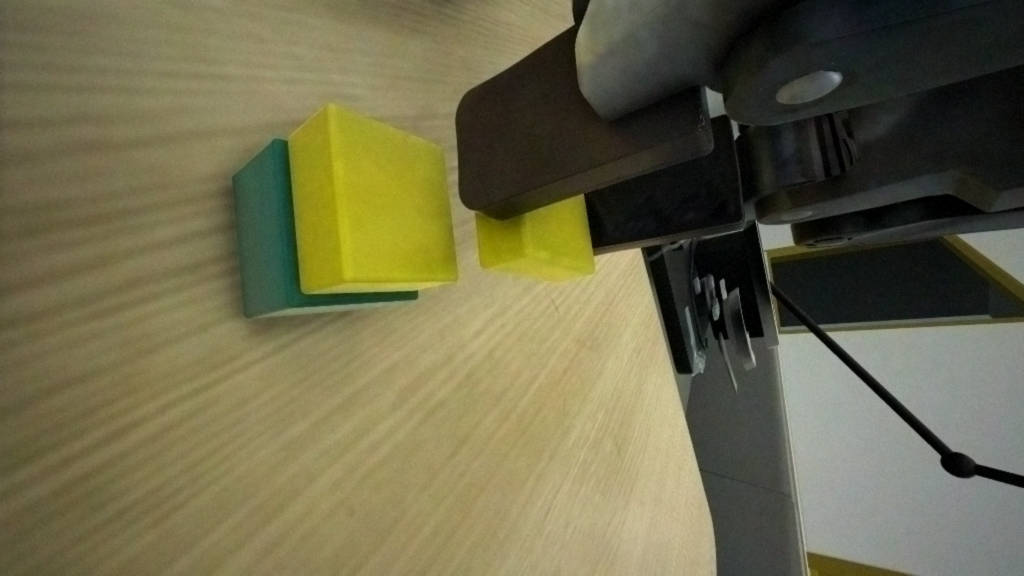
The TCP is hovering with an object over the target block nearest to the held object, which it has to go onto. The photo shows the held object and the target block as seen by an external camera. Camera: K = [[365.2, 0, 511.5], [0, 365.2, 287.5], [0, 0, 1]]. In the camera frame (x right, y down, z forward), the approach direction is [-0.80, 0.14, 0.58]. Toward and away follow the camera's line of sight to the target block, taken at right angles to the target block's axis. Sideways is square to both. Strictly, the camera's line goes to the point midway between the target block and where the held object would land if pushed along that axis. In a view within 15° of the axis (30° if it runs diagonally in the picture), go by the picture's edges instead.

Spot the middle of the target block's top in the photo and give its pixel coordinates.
(403, 202)
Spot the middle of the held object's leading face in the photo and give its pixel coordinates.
(513, 205)
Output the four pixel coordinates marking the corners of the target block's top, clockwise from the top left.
(327, 97), (445, 145), (461, 281), (344, 282)
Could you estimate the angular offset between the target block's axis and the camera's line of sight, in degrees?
43
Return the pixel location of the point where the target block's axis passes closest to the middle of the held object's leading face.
(455, 180)
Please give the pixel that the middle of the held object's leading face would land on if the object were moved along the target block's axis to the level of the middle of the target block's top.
(464, 222)
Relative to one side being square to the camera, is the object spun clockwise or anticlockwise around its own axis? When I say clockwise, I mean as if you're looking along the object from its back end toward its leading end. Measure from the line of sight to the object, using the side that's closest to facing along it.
clockwise
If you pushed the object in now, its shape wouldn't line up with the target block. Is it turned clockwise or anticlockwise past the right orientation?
It's turned clockwise past it.
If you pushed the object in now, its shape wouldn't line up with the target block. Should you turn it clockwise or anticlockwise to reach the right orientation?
Turn it anticlockwise.
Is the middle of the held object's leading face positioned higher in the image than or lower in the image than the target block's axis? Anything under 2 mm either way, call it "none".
lower
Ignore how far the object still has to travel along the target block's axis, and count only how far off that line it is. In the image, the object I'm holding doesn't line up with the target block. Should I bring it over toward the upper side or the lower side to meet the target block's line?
upper
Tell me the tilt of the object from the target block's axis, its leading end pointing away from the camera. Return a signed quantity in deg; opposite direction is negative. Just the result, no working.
-2
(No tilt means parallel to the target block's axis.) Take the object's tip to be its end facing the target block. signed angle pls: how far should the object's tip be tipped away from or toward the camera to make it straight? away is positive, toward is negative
+2°
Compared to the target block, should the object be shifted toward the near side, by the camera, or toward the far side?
Toward the near side, 15.4 mm.
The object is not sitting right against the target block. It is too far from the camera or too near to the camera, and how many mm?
Too far from the camera, by 15.4 mm.
